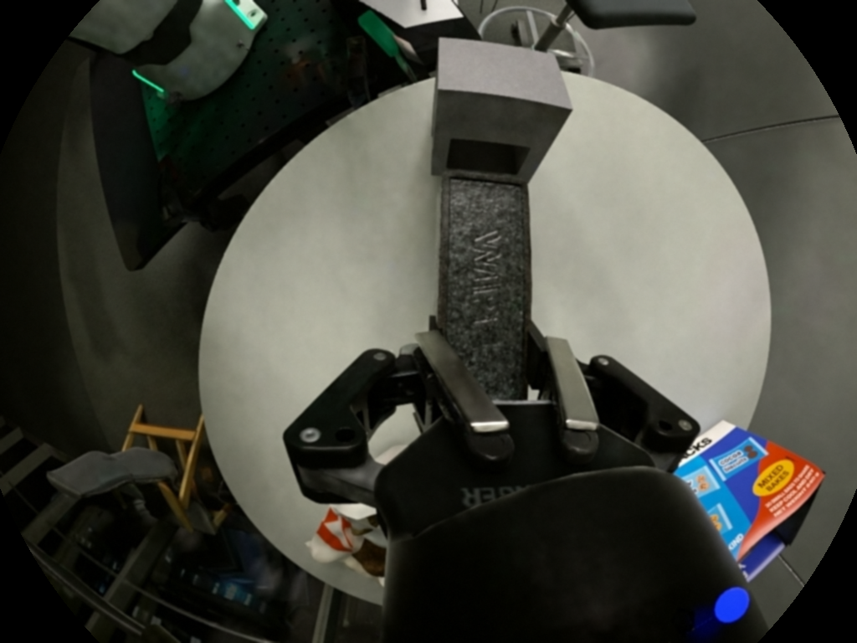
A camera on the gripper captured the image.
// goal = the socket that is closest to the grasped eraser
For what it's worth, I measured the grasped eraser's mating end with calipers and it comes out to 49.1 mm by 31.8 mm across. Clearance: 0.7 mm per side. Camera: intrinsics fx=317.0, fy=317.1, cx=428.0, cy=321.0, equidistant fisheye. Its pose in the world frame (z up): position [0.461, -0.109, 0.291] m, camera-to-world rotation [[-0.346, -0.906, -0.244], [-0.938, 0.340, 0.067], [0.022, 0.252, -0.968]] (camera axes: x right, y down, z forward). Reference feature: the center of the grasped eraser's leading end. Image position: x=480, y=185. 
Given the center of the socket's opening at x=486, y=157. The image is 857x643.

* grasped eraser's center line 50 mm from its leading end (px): x=480, y=267
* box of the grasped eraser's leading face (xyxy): [439, 169, 525, 199]
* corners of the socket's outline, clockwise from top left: x=450, y=138, x=531, y=147, x=517, y=175, x=445, y=168
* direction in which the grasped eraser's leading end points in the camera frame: [0.03, -1.00, 0.04]
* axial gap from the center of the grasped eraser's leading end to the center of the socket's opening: 27 mm
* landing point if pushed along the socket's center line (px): x=478, y=149
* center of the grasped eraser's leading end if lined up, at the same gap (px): x=488, y=192

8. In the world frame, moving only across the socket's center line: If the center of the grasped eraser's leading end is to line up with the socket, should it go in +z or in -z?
-z

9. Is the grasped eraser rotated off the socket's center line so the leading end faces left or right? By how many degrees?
right, 1°

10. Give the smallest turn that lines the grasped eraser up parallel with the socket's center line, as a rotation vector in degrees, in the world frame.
[2, 5, 0]

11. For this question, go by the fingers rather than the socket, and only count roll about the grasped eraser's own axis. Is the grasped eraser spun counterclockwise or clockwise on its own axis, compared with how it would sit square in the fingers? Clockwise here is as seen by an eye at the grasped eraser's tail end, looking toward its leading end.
clockwise

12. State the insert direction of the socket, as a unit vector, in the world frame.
[0.86, -0.36, -0.38]

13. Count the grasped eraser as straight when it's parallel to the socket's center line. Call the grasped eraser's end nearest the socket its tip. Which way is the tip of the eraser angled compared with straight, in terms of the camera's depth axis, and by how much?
Toward the camera, 5°

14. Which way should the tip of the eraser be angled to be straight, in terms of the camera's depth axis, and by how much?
Away from the camera, 5°

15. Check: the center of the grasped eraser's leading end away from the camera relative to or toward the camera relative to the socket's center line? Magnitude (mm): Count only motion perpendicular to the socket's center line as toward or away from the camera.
toward, 8 mm

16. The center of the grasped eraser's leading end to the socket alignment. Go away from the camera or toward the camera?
away

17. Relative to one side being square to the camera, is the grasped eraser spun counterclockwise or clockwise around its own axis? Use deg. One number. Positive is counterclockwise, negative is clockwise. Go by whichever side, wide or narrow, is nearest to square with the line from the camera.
-13

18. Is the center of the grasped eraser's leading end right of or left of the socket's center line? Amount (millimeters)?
left, 5 mm

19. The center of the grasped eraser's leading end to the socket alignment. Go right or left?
right
